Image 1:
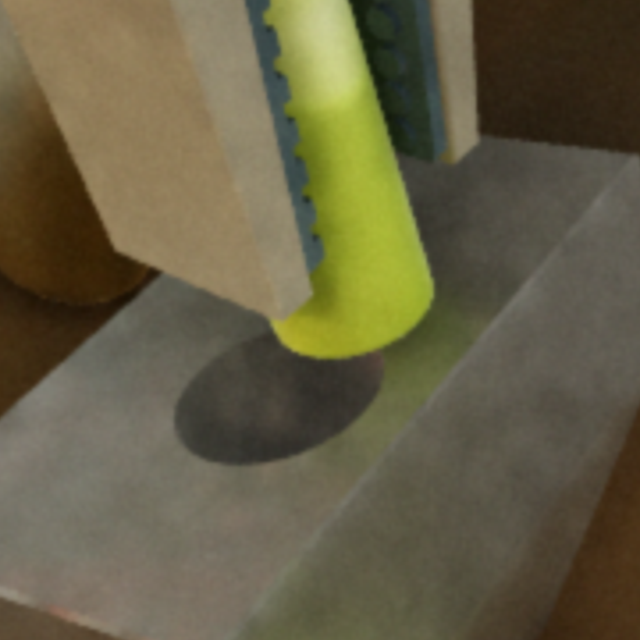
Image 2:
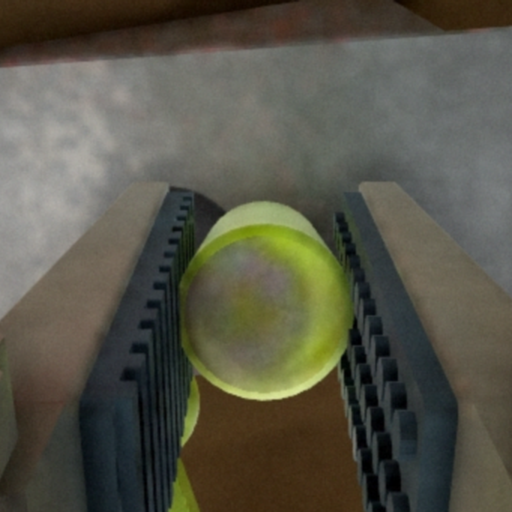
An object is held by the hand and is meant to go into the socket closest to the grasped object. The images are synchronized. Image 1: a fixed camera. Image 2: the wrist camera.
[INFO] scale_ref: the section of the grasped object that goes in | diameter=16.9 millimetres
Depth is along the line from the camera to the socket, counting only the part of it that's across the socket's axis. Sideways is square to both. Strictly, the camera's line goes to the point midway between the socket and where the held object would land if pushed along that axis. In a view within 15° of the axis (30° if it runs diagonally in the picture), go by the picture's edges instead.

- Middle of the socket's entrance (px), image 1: (279, 390)
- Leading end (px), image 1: (356, 310)
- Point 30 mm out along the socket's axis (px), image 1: (162, 119)
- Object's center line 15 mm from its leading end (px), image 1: (311, 186)
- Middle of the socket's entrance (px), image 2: (169, 264)
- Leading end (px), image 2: (262, 263)
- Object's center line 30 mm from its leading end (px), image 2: (264, 303)
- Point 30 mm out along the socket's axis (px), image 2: (141, 302)
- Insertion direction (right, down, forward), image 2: [0.01, -0.24, 0.97]
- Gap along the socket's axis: 0.5 mm
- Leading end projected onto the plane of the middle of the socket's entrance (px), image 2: (262, 262)
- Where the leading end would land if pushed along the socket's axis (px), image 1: (357, 314)

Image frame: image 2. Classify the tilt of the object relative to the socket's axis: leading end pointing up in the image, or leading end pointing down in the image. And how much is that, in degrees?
Up, 1°

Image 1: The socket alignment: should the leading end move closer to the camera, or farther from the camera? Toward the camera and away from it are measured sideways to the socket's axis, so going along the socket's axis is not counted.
Closer

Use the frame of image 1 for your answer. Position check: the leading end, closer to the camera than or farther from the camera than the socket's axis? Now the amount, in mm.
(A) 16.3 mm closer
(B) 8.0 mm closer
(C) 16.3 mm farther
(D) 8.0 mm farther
D

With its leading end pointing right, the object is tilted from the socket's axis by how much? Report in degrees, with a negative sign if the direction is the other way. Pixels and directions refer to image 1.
0
